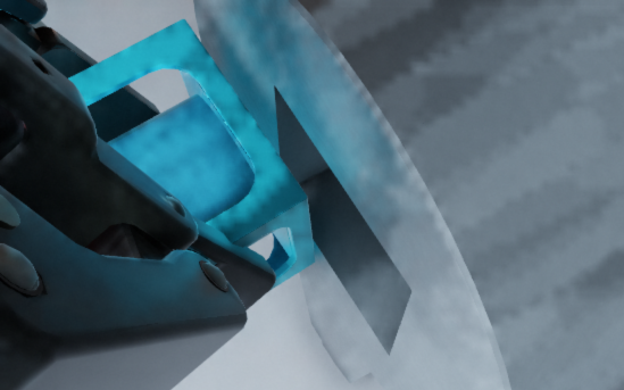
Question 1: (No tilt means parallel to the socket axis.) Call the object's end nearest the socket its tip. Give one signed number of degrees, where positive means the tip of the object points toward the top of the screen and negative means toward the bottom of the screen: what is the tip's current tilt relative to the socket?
3

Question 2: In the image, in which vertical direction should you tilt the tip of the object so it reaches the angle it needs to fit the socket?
Down

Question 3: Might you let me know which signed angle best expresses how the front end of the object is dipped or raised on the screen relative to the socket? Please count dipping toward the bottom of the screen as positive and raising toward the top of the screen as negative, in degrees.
-3°

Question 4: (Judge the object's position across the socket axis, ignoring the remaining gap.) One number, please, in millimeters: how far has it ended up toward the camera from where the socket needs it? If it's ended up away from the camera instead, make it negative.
-18 mm

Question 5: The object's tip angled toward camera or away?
toward

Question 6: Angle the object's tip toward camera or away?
away

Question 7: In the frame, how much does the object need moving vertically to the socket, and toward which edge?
23 mm, toward the bottom edge

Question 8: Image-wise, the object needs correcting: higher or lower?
Lower
